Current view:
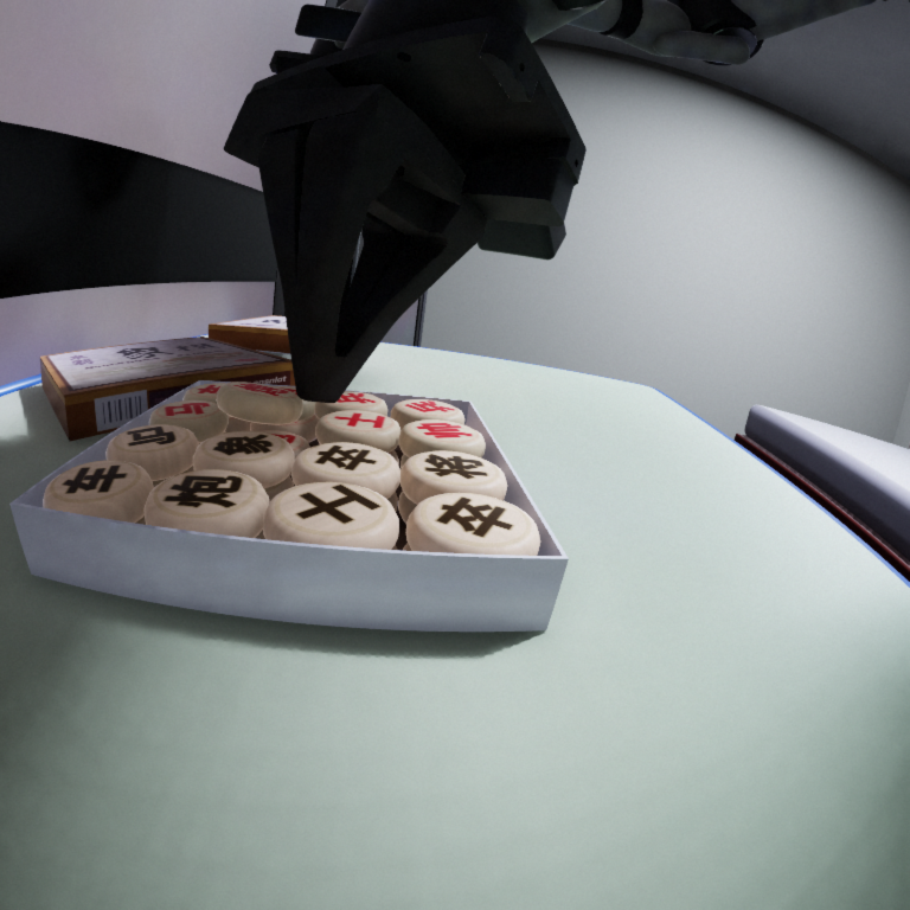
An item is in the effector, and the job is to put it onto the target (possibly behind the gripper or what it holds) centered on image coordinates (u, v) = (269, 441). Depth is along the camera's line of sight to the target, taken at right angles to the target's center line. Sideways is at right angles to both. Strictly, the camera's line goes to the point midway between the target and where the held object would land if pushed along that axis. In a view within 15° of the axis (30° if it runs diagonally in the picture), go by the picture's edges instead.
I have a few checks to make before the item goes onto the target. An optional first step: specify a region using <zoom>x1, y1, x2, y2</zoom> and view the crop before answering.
<zoom>130, 330, 320, 520</zoom>
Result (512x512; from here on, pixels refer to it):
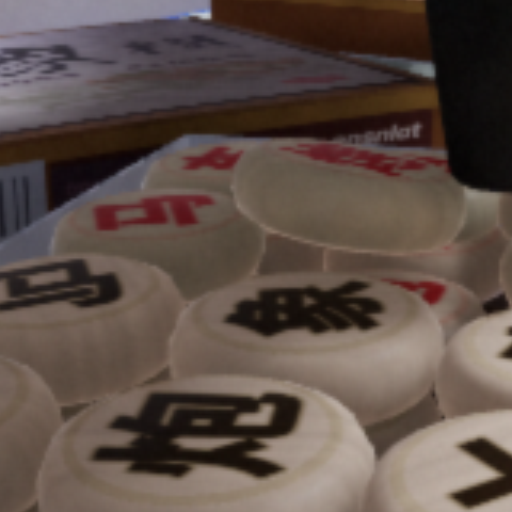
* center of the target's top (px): (376, 298)
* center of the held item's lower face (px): (343, 229)
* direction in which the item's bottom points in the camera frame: [-0.25, 0.95, 0.20]
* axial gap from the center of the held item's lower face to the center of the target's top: 9 mm
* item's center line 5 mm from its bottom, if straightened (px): (343, 185)
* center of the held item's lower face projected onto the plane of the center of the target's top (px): (344, 304)
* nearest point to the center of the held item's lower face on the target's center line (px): (376, 224)
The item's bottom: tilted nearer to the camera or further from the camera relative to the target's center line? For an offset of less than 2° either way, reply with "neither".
nearer
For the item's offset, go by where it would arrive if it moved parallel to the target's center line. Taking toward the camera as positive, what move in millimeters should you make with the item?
-2 mm
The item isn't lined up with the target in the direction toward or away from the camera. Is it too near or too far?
Too near
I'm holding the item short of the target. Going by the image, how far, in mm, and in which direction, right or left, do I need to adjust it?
4 mm, right
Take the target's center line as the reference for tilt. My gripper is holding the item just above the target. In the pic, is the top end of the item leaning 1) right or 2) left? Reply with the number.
1
